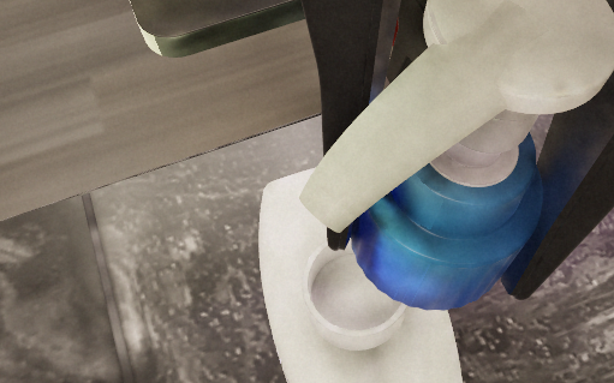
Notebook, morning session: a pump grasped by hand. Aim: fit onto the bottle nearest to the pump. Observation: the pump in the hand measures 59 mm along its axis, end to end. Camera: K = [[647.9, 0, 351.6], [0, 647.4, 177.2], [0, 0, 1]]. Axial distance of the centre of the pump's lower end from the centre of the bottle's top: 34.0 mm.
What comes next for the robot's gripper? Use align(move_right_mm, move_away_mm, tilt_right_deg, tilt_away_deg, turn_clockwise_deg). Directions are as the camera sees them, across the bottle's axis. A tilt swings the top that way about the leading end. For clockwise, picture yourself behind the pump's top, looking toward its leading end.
align(-13.6, 0.0, -4, -3, 0)
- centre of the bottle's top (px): [356, 281]
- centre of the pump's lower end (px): [428, 235]
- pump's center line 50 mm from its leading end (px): [503, 67]
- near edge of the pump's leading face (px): [419, 311]
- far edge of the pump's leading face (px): [436, 168]
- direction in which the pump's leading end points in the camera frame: [-0.08, 0.49, 0.87]
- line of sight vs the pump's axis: 27.1°
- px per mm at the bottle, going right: 4.2
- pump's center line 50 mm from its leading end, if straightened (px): [473, 77]
